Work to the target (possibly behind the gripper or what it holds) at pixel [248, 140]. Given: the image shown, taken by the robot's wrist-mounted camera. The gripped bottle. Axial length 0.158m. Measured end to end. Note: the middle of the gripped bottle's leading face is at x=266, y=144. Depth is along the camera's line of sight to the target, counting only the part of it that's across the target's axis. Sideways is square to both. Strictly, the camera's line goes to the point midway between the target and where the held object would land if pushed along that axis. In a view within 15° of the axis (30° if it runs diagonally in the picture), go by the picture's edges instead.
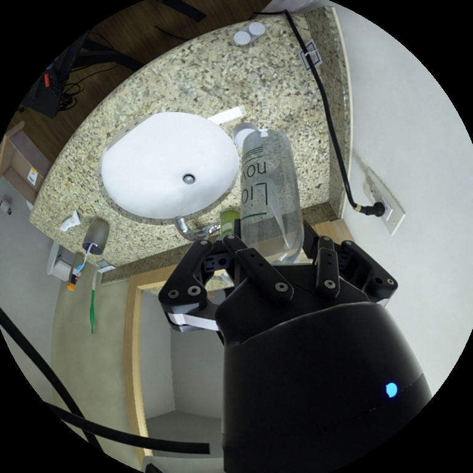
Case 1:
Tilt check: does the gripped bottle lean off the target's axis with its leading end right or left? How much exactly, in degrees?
Right, 16 deg

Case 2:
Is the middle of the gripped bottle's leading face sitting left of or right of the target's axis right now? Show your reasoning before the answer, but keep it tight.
Leading end at x=266, y=144, target at x=248, y=140
Gap along the axis ≈ 21.5 mm
Pushed straight on, it lands at x=262, y=137
Its miss has a component of 14.3 px right
Scale that way ≈ 0.79 px/mm
Offset = 14.3 / 0.79 = 18.1 mm
Answer: Right

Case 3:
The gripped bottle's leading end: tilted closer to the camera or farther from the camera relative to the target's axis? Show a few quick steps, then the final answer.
Leading end at x=266, y=144
50 mm back along its center line: x=269, y=180
If it were straight, that would be at x=278, y=166
The difference has a component of 12.6 px farther from the camera
At about 0.8 px/mm, that's 12.6 / 0.8 = 15.7 mm
Its rear end leans asin(15.7 / 50) = 18° that way, so its leading end points closer to the camera
Answer: Closer

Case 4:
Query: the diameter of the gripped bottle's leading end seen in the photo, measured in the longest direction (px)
47 px

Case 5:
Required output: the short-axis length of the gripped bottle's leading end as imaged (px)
30 px

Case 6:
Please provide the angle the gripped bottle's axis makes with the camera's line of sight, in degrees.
49 deg

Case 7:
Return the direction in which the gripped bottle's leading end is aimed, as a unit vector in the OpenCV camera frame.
[0.02, -0.98, 0.19]

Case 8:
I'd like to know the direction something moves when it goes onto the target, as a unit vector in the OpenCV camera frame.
[-0.10, -0.81, 0.57]

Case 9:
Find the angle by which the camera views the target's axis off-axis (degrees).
25 deg
